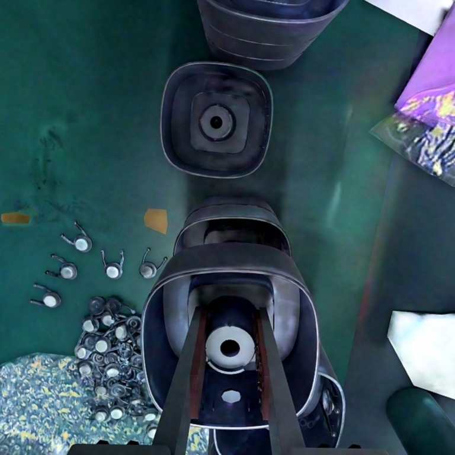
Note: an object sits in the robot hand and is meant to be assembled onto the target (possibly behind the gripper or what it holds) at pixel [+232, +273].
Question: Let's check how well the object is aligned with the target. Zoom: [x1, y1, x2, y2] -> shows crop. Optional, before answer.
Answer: [60, 120, 330, 390]
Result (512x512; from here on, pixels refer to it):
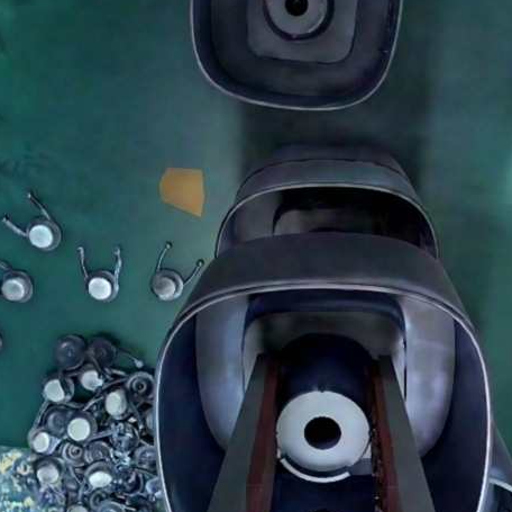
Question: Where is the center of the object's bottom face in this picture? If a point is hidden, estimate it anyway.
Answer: [324, 360]
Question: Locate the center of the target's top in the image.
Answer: [327, 291]
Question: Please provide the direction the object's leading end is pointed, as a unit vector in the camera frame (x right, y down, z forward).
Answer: [0.03, -0.25, 0.97]
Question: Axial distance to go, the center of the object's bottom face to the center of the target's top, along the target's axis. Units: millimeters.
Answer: 43.7 mm
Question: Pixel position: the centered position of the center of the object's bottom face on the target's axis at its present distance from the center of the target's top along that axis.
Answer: [329, 347]
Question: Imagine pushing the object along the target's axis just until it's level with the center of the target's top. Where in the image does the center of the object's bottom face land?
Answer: [324, 302]
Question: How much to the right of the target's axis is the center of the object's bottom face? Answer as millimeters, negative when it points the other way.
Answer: -1.3
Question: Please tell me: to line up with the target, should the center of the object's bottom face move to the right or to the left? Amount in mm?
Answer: Right, 1.3 mm
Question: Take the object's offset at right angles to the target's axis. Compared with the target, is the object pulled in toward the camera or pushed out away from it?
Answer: Pushed out
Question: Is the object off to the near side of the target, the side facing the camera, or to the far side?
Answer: far
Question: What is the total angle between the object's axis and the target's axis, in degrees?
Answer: 1°
